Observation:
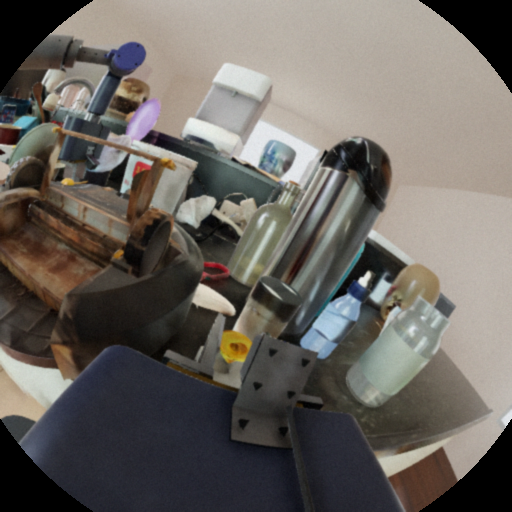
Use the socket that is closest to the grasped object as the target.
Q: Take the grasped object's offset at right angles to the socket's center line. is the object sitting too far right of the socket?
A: yes
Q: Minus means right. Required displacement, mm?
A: 3.3 mm
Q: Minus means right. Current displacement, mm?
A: -3.3 mm
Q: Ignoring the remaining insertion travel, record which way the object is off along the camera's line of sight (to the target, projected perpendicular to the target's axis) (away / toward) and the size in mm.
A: Toward, 3.9 mm
